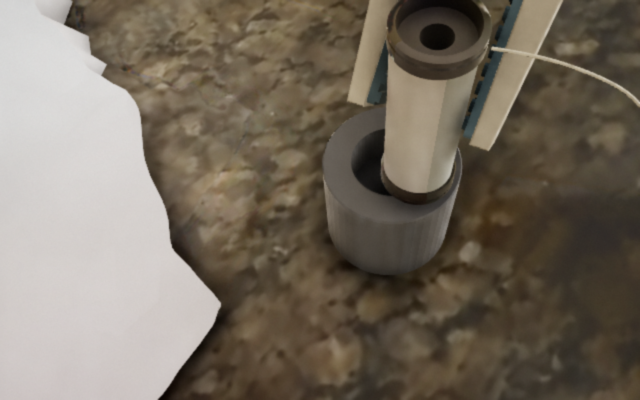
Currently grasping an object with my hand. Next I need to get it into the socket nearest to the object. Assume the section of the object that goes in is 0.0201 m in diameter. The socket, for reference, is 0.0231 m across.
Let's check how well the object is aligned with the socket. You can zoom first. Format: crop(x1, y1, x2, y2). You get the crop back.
crop(240, 0, 630, 390)
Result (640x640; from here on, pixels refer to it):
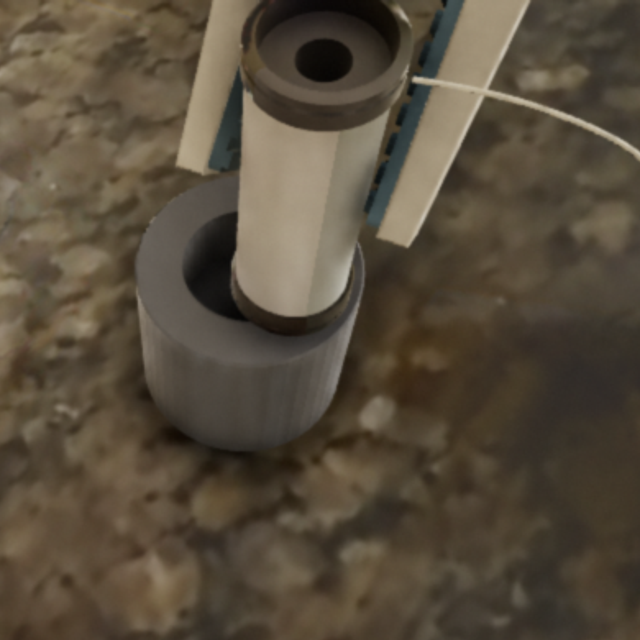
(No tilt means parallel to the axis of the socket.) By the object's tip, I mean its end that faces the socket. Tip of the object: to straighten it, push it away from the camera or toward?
Toward
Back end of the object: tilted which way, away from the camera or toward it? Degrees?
Toward the camera, 2°
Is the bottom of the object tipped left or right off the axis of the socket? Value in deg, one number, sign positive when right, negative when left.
0
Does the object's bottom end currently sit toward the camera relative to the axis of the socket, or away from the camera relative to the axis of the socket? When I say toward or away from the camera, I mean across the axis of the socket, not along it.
toward
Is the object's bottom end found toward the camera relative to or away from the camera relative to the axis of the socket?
toward
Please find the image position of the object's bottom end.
(290, 286)
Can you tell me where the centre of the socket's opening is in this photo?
(248, 264)
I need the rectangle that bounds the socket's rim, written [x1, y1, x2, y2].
[182, 210, 316, 321]
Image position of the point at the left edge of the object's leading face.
(231, 280)
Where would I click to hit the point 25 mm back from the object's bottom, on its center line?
(303, 201)
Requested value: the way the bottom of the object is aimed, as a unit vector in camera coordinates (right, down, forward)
[0.07, 0.46, 0.88]
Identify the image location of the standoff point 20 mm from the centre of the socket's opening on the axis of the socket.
(254, 193)
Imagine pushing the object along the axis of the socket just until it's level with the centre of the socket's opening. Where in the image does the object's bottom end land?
(290, 287)
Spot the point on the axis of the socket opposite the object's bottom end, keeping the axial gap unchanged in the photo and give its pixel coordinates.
(248, 263)
